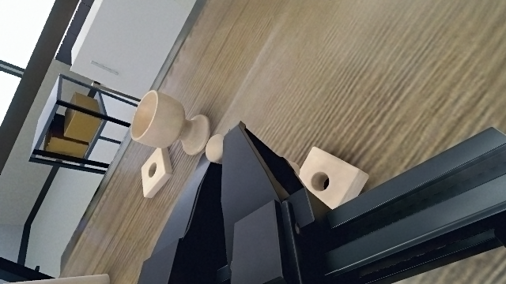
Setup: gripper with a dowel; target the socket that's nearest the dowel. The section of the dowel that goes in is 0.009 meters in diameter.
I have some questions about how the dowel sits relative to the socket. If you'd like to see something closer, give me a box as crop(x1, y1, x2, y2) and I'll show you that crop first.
crop(250, 130, 350, 230)
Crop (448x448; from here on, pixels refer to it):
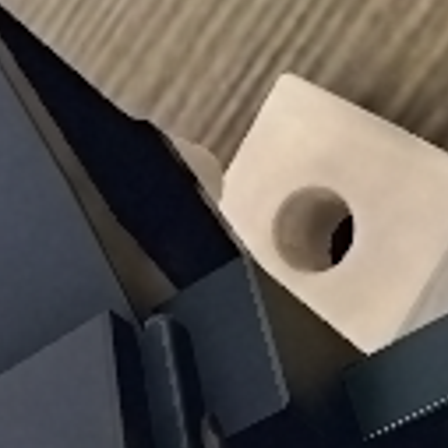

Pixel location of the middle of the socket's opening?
(311, 228)

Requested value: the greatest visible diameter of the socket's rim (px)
87 px

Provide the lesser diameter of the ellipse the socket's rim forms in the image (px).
79 px

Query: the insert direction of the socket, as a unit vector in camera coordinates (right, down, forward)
[0.66, 0.29, 0.70]

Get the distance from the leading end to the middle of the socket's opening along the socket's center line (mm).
20.4 mm

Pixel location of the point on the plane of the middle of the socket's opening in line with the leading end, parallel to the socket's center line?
(279, 221)

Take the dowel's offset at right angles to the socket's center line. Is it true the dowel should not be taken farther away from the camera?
Yes

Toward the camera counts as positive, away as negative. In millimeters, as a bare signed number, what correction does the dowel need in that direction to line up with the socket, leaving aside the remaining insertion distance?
4.1

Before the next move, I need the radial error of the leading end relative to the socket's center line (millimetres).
4.1 mm
